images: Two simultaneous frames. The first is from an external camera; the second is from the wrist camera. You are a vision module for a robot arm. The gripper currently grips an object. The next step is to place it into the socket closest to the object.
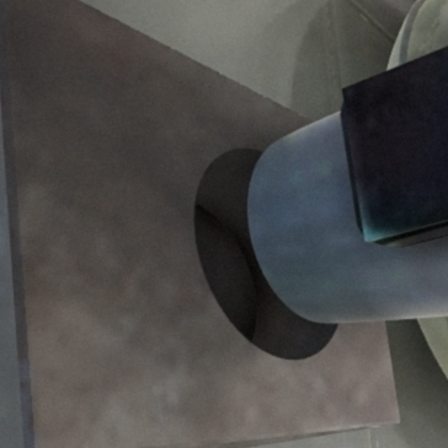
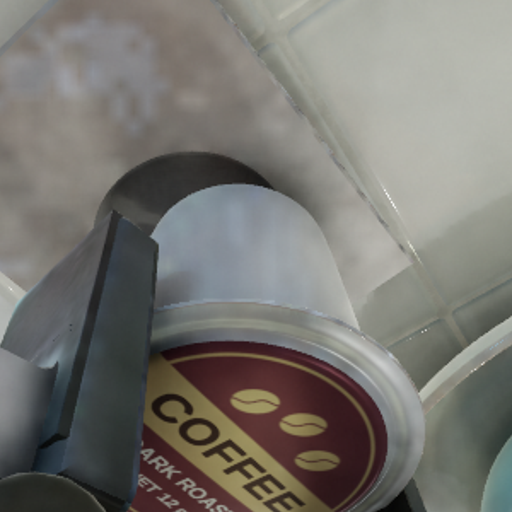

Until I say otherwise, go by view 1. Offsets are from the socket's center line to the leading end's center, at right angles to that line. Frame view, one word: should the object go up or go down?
down
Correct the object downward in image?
Yes
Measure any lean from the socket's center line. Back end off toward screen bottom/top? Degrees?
Toward screen bottom, 5.4°
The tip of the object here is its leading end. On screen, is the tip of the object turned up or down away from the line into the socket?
up
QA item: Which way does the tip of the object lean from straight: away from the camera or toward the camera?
The tip leans 2.7° away from the camera.
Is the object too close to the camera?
No.
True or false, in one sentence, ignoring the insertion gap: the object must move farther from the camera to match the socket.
False, it must not move farther from the camera.
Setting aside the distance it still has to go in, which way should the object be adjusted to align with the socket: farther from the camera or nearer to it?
Nearer
